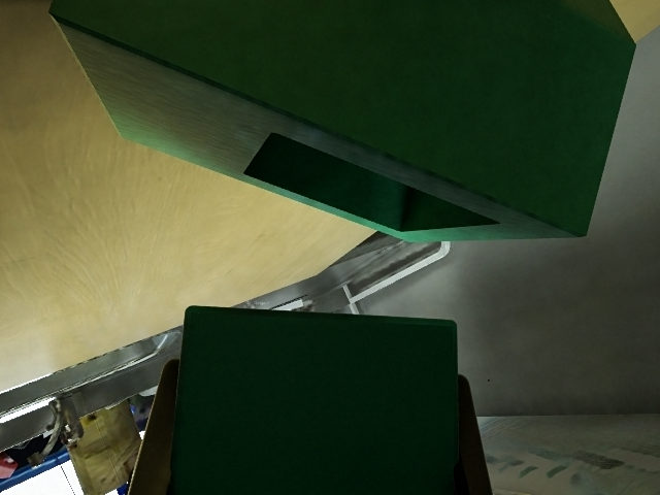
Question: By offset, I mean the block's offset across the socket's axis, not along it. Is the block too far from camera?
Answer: No
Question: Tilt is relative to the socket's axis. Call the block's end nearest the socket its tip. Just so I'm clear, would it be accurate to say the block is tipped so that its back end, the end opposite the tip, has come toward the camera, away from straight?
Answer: Yes
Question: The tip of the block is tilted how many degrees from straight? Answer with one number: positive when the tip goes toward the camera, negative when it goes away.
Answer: -6.7°
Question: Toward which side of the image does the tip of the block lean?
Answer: Left
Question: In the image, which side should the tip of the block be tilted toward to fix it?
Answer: Right
